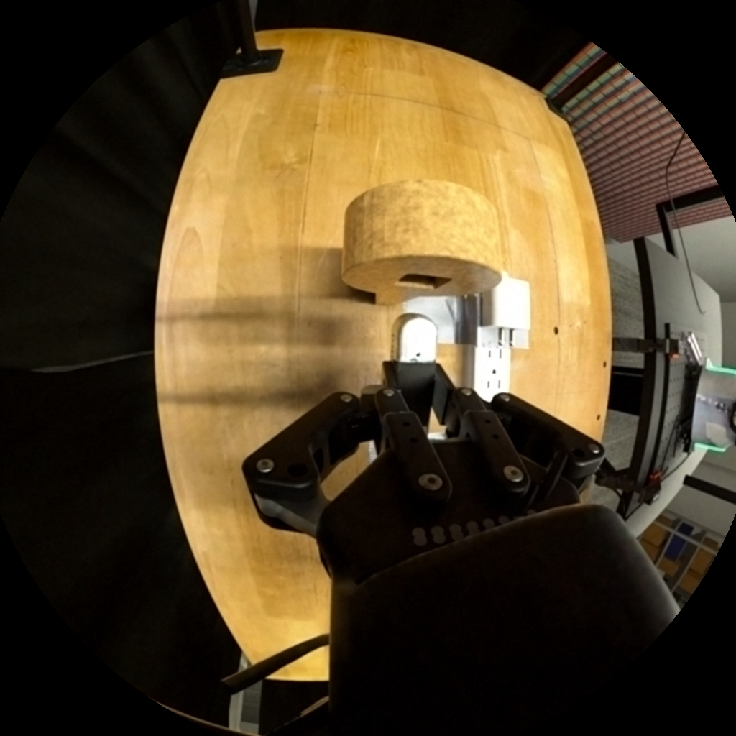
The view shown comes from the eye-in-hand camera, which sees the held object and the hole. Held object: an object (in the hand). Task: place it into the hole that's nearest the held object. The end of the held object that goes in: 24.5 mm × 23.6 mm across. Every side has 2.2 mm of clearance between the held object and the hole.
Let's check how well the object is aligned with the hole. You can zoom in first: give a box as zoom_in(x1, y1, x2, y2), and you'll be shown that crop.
zoom_in(300, 220, 510, 430)
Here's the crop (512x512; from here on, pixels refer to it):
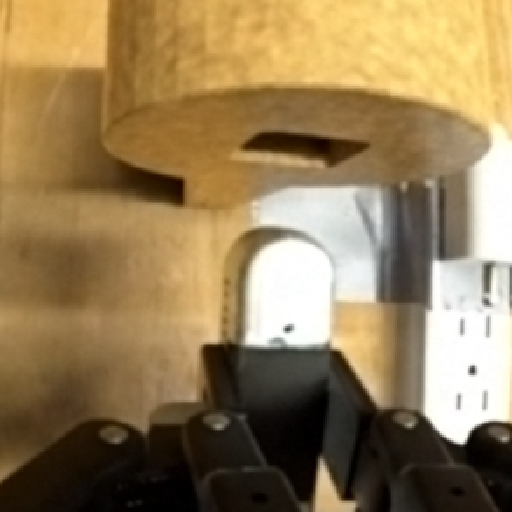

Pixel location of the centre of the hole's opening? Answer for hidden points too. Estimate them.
(298, 151)

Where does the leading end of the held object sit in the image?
(280, 226)

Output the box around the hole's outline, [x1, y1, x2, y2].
[225, 129, 379, 168]

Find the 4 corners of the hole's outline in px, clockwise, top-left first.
(225, 159), (260, 129), (379, 143), (329, 168)

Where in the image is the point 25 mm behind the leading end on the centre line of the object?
(274, 332)

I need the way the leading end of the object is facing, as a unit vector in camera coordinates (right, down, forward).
[0.03, -0.97, -0.23]

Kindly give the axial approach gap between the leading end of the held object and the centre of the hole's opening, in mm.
18.3

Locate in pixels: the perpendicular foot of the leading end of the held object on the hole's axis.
(298, 227)

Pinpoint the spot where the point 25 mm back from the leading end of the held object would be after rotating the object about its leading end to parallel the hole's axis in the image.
(278, 334)

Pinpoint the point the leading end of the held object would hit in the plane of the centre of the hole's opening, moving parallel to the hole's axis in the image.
(280, 150)

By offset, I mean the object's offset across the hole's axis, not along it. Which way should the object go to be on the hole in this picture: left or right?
right

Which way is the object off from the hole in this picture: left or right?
left

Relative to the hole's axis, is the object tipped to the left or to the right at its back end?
left

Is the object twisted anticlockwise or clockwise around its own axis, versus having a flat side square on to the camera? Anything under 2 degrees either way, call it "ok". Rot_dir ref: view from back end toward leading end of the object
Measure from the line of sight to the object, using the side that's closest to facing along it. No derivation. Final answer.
clockwise

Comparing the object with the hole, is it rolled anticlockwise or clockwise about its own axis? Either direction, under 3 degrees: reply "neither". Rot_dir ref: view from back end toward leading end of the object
anticlockwise

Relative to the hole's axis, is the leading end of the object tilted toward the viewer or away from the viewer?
toward

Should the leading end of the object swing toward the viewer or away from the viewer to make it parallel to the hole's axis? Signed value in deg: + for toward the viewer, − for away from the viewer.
-9
